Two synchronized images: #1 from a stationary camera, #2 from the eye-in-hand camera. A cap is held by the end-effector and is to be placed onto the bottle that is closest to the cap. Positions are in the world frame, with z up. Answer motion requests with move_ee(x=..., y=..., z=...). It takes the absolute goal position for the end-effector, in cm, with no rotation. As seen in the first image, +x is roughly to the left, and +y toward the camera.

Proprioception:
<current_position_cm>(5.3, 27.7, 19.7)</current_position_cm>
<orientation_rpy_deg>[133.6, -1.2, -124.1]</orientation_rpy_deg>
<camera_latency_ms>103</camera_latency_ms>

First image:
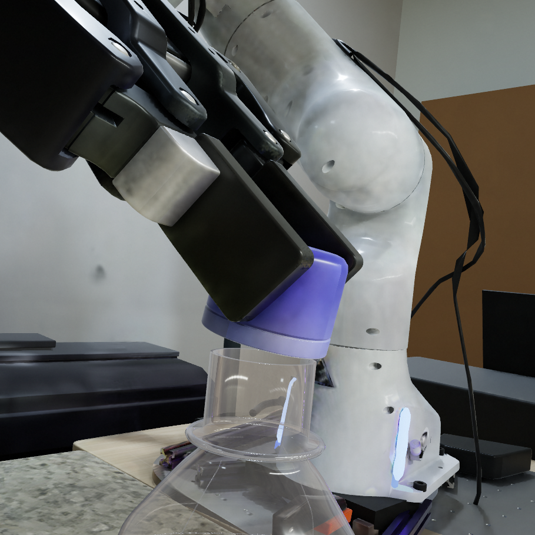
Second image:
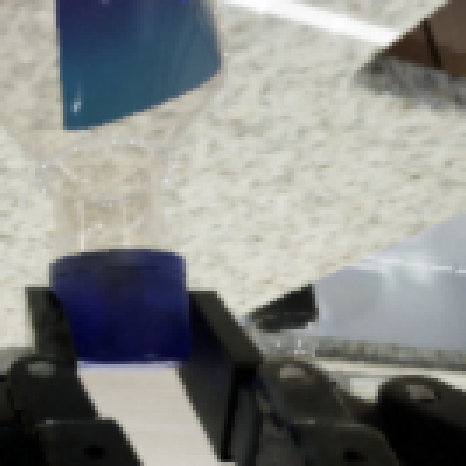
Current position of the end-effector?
(5.3, 27.7, 19.7)

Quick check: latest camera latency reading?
103 ms
